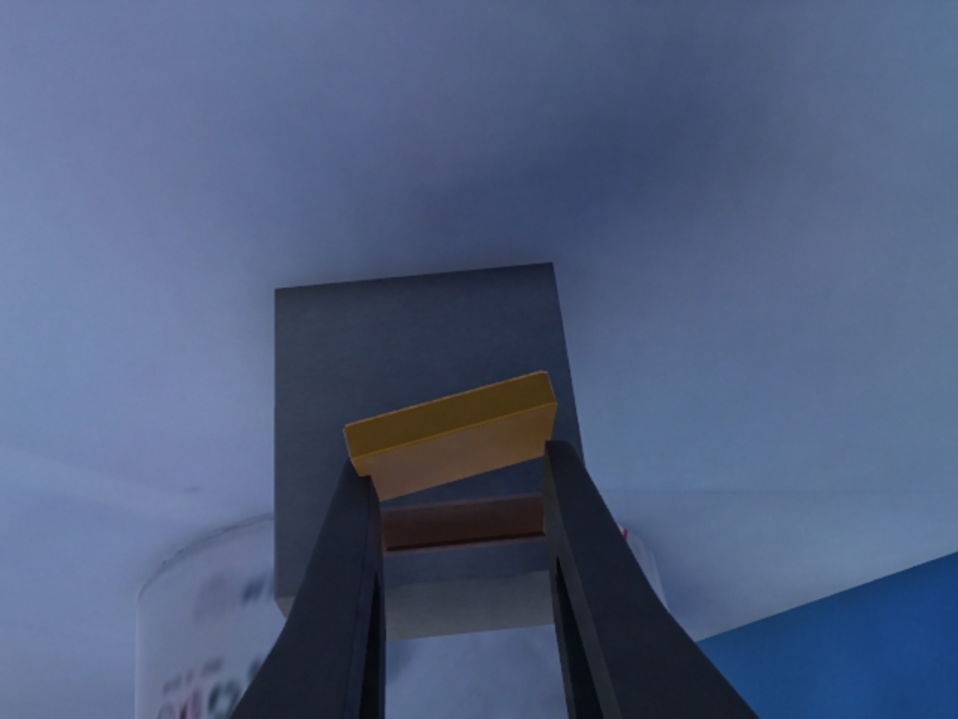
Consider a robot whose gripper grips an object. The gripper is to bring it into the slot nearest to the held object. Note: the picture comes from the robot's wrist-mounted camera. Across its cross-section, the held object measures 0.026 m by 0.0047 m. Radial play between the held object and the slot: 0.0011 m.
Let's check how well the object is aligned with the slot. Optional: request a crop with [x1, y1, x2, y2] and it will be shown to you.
[290, 250, 660, 620]
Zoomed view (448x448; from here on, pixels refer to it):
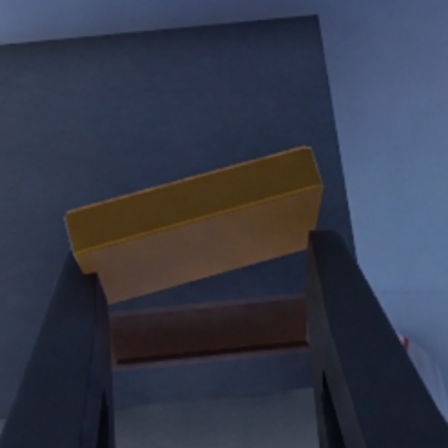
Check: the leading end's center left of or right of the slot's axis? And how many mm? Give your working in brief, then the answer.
Leading end at (202, 258), slot at (210, 331)
Gap along the axis ≈ 23.9 mm
Pushed straight in, it lands at (210, 334)
Its miss has a component of 0.1 px right
Scale that way ≈ 7.44 px/mm
Offset = 0.1 / 7.44 = 0.0 mm
Answer: 0.0 mm
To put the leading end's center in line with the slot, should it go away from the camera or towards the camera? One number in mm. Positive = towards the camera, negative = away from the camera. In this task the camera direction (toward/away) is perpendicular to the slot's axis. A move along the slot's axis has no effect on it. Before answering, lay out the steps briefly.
Leading end at (202, 258), slot at (210, 331)
Gap along the axis ≈ 23.9 mm
Pushed straight in, it lands at (210, 334)
Its miss has a component of 3.0 px towards the camera
Scale that way ≈ 6.98 px/mm
Offset = 3.0 / 6.98 = 0.4 mm
Answer: -0.4
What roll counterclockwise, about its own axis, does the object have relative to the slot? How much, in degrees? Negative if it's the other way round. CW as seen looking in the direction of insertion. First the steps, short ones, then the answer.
Across its leading end, its midline runs from (96, 288) to (307, 229)
Matched to the slot, that would run from (93, 269) to (311, 247)
So it's rolled about 10° counterclockwise
Answer: 10
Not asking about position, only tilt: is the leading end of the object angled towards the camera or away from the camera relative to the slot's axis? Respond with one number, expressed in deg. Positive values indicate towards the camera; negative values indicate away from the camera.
-12
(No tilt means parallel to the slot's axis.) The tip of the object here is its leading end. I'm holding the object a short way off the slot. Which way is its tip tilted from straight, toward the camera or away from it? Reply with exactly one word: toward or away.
away
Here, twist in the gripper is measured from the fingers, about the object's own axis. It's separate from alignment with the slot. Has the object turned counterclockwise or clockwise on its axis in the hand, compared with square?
Counterclockwise
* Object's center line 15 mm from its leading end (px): (197, 226)
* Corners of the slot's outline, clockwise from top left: (104, 318), (311, 297), (317, 345), (106, 366)
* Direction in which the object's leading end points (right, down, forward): [0.01, 0.32, 0.95]
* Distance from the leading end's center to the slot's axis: 0.4 mm
